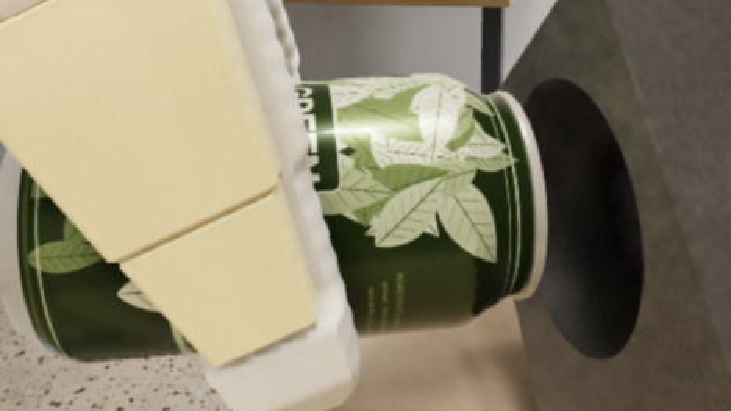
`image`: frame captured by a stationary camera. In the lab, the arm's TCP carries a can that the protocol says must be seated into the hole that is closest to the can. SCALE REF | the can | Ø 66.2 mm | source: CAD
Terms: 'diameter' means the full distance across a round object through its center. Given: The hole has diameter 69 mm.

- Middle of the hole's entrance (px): (565, 215)
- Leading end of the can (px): (510, 193)
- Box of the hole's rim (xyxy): [513, 77, 643, 359]
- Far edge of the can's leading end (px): (484, 198)
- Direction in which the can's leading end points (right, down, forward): [0.99, -0.06, 0.08]
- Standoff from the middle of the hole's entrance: 9.5 mm
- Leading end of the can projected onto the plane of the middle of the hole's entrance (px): (544, 189)
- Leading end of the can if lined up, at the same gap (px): (529, 219)

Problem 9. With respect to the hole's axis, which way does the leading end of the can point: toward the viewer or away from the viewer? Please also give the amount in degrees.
3 degrees toward

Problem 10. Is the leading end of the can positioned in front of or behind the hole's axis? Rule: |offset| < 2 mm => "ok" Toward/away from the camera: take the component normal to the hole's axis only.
Behind

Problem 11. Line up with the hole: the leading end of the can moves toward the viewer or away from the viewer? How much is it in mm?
10.8 mm toward

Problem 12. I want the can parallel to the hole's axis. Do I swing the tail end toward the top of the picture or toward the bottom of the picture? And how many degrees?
2 degrees down

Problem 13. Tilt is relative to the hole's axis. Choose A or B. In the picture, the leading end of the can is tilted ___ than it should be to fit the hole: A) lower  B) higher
A
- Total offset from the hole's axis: 13.0 mm
